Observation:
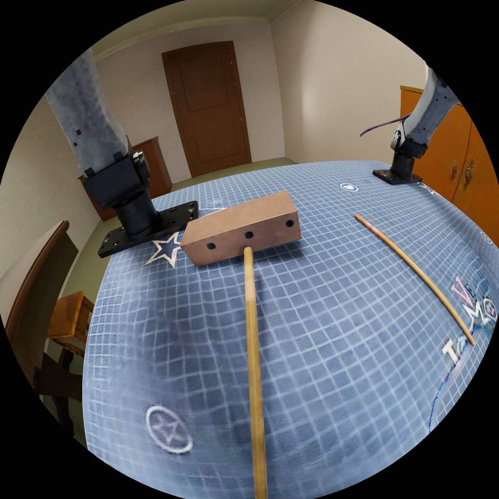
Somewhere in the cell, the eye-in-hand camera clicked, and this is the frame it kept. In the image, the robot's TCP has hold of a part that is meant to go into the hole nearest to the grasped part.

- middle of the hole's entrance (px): (249, 235)
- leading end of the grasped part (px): (248, 248)
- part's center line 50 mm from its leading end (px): (250, 296)
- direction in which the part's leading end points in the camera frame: [-0.04, -0.68, 0.73]
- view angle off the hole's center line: 39.1°
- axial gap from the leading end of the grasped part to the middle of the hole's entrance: 15.7 mm
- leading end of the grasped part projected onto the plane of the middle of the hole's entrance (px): (247, 237)
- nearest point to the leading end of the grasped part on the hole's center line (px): (249, 246)
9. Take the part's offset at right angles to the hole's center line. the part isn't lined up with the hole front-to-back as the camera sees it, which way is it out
back, away from the camera
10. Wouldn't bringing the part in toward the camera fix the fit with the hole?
Yes
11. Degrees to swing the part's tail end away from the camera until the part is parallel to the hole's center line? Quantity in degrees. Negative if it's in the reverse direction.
1.0
